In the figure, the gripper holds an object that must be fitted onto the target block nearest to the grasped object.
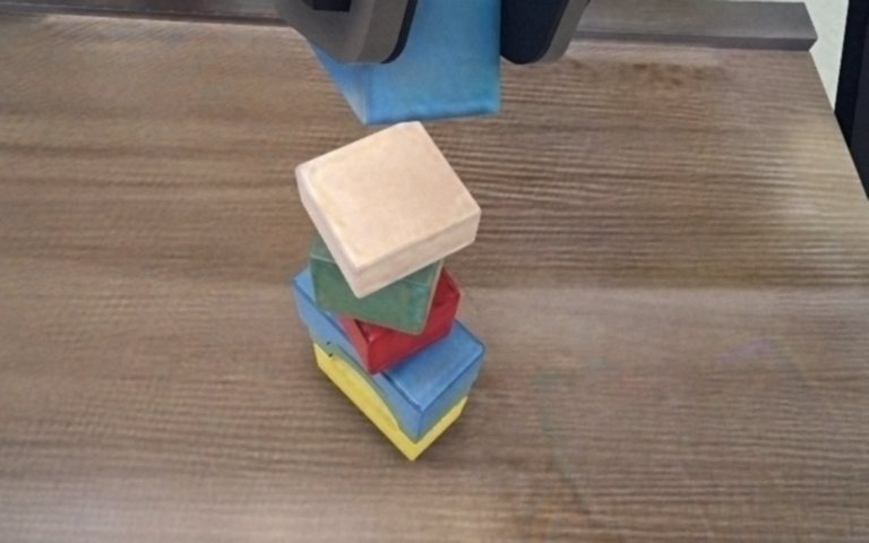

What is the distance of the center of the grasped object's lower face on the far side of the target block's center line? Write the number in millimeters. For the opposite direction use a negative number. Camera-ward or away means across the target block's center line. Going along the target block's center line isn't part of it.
0.3
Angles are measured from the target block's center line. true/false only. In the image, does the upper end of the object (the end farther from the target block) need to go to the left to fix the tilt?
true
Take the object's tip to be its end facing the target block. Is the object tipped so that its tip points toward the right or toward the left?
Its tip points toward the left.
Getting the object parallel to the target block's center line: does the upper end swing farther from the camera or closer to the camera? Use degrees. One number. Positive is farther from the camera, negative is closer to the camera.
-10.0
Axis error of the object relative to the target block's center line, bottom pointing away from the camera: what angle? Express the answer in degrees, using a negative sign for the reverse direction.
-10.0
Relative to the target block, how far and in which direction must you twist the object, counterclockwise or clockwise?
Twist it 2.4° clockwise.
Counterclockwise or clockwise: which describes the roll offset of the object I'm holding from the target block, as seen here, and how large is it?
Counterclockwise, 2.4°.
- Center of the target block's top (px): (388, 186)
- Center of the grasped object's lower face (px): (390, 56)
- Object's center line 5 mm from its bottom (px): (404, 31)
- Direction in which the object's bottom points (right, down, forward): [-0.48, 0.54, 0.69]
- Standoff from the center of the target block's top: 36.2 mm
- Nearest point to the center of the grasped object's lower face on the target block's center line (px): (390, 57)
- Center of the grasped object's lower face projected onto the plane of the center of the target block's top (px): (388, 185)
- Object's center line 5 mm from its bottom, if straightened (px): (391, 32)
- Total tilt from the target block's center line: 26.4°
